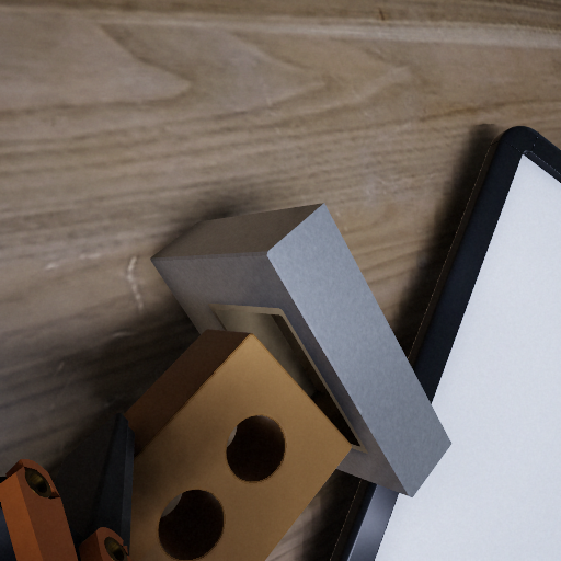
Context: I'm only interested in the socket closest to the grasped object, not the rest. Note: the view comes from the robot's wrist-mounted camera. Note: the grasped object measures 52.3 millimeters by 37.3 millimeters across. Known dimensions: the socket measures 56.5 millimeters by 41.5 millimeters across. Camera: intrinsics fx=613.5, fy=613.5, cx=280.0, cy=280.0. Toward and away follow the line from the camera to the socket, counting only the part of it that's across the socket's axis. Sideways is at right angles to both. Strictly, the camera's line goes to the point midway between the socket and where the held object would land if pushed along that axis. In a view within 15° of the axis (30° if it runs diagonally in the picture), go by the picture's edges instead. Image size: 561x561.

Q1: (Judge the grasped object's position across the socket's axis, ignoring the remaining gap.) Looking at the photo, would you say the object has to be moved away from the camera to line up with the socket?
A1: Yes

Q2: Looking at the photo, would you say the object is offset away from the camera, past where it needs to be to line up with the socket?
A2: No

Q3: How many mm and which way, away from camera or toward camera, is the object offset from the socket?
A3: 5 mm toward the camera.

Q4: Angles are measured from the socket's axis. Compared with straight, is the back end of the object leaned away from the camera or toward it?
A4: Away from the camera

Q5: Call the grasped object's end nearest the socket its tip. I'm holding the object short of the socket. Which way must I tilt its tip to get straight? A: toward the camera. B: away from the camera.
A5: B

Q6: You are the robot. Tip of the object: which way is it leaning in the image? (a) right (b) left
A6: b
